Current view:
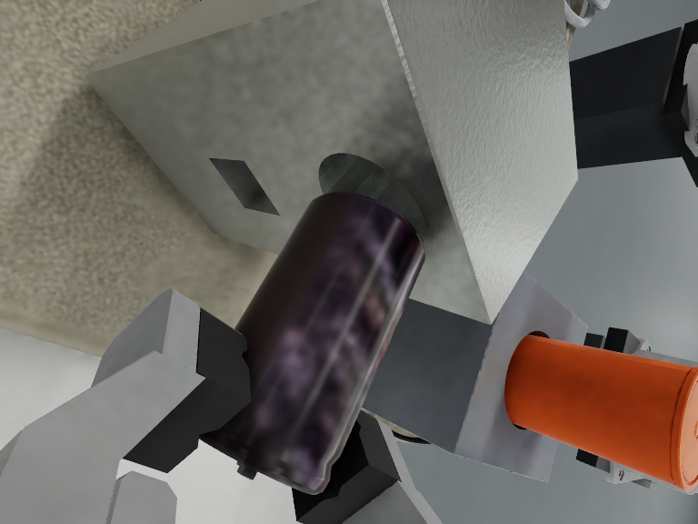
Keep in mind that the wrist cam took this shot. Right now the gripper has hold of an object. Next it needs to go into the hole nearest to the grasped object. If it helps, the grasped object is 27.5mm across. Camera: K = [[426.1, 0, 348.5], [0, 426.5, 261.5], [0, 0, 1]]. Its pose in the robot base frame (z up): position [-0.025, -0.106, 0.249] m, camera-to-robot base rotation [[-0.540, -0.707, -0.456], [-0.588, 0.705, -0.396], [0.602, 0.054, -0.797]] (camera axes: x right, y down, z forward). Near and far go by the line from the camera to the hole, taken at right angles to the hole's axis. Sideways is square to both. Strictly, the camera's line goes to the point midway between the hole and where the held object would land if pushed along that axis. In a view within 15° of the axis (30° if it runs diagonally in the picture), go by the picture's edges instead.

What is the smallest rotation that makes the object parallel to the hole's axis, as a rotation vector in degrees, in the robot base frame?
[-6, 0, -10]
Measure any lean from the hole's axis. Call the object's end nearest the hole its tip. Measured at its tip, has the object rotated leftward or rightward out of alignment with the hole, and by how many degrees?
Leftward, 11°
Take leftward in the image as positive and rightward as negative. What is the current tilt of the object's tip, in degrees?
11°
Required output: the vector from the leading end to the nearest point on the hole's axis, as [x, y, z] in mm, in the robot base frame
[2.4, 0.0, -2.2]
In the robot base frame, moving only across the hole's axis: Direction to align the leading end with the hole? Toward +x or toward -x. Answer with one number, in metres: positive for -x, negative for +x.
-0.0024
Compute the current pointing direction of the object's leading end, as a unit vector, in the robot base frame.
[0.17, -0.98, -0.10]
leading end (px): (368, 230)
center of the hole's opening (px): (369, 207)
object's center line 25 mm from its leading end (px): (316, 331)
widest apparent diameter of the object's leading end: 125 px
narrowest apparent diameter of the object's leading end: 59 px
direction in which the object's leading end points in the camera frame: [0.42, -0.82, 0.39]
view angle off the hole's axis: 59°
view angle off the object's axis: 62°
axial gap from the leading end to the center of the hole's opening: 0.0051 m
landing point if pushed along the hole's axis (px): (381, 214)
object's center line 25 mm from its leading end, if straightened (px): (294, 317)
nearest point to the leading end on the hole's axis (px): (356, 222)
